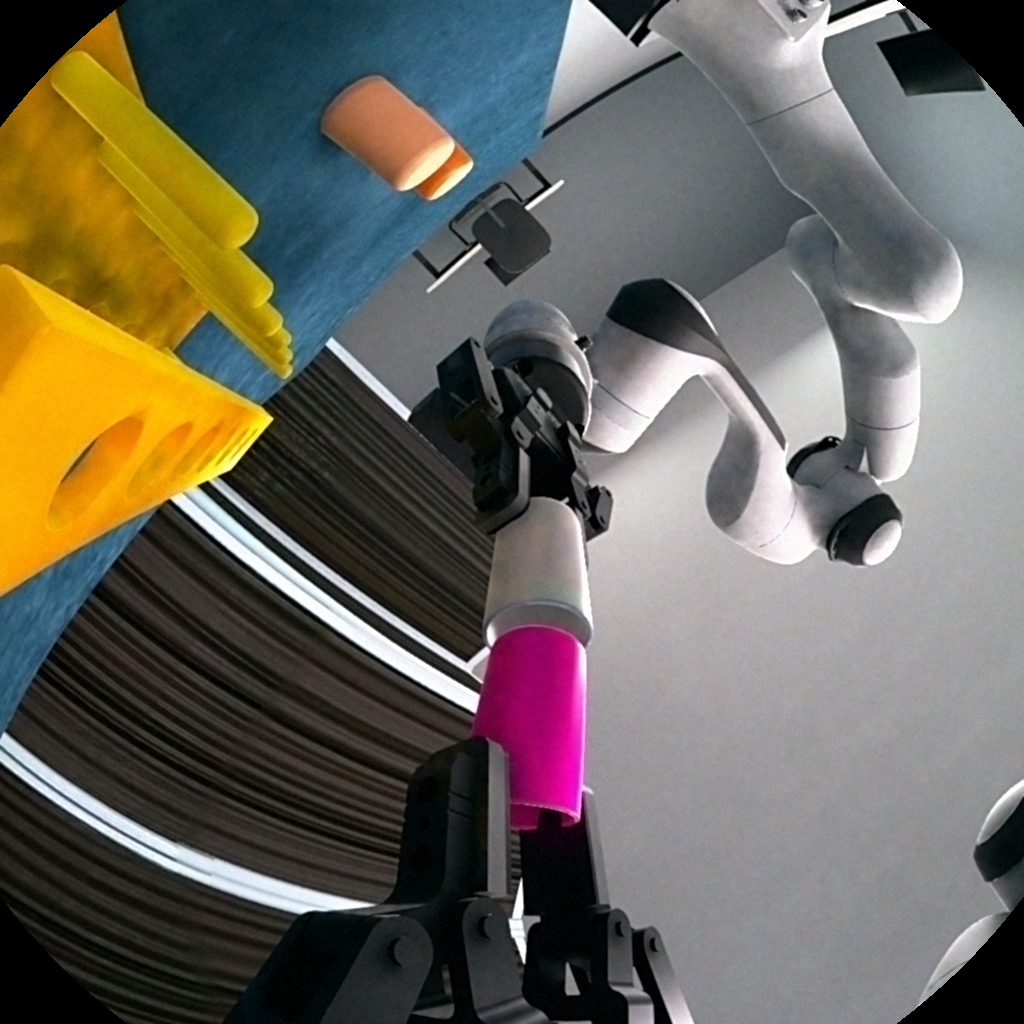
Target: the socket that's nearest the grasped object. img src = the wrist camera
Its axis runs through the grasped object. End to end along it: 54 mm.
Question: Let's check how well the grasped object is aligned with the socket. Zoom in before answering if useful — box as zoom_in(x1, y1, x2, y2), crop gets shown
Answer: zoom_in(340, 500, 680, 840)
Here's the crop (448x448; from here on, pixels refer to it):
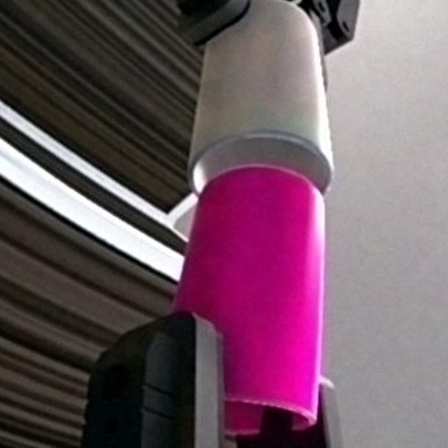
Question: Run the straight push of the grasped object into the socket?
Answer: Not yet. Swing the grasped object's back end 4° to the right, pivoting on its leading end. Shift the grasped object 2 mm further from the camera. Then guide it straight in.
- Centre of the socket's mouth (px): (260, 180)
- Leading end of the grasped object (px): (261, 195)
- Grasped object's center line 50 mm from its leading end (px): (242, 398)
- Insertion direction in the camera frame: [0.03, -0.60, 0.80]
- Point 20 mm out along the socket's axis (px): (260, 250)
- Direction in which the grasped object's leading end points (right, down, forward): [0.11, -0.60, 0.79]
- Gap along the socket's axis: 6 mm
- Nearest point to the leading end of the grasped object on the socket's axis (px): (260, 199)
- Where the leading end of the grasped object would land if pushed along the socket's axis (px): (261, 176)
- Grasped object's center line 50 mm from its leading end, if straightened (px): (262, 399)
